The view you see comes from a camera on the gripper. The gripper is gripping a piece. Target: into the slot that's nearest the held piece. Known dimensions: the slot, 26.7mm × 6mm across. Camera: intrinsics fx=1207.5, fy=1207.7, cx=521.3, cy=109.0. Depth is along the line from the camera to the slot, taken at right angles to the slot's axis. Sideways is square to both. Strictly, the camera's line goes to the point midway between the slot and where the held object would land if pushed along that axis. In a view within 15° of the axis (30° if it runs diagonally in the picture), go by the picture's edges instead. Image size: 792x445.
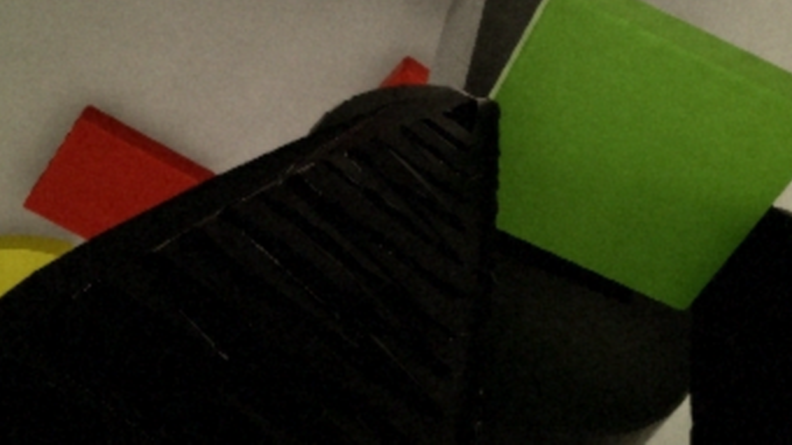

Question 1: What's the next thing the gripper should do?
Swing the piece's rear end 5° further from the camera, pivoting on its leading end. Turn it 5° anticlockwise, as seen from its rear end. Shift the piece 4.3 mm to the left and 5.2 mm further from the camera. Then slide it straight in.
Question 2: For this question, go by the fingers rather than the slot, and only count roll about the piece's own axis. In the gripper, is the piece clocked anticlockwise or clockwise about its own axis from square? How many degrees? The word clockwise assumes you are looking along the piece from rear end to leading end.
Clockwise, 7°
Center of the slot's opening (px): (513, 237)
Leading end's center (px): (564, 243)
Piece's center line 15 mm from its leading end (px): (640, 131)
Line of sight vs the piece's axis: 49°
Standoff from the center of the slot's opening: 6.8 mm
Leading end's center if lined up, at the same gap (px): (545, 190)
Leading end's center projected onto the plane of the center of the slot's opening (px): (531, 290)
